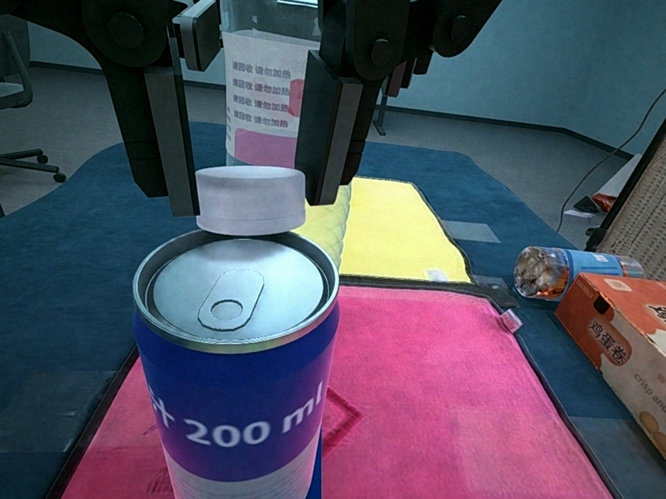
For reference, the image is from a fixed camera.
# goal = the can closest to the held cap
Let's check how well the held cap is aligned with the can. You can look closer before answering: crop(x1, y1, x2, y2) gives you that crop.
crop(80, 90, 390, 400)
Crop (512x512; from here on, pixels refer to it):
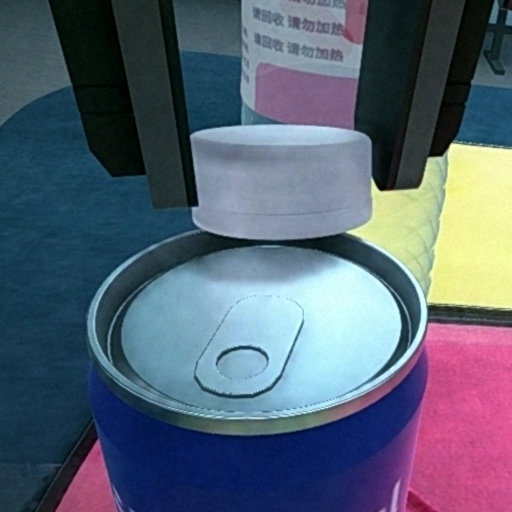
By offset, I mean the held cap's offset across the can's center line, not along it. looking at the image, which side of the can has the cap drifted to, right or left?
right
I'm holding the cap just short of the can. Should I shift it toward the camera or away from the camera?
I should shift it toward the camera.
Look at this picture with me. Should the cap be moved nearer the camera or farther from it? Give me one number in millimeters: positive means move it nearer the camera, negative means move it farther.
+22.0 mm
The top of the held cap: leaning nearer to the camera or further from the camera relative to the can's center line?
further
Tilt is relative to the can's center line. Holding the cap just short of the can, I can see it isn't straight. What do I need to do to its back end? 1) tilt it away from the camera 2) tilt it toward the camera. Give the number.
2
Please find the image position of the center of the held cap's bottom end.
[285, 214]
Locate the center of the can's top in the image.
[269, 309]
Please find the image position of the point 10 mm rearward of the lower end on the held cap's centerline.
[283, 161]
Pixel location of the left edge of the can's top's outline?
[121, 313]
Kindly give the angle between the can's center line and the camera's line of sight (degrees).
53.2
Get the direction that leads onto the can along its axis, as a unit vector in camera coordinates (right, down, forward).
[-0.12, 0.85, 0.52]
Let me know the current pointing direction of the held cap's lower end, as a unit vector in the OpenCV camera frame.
[-0.03, 0.94, 0.33]
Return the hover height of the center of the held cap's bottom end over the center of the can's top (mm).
5.7
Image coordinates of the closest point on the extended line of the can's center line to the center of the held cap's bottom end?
[268, 280]
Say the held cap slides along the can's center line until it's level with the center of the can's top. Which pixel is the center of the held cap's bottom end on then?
[285, 240]
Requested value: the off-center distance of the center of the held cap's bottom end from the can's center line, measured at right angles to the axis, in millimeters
22.2
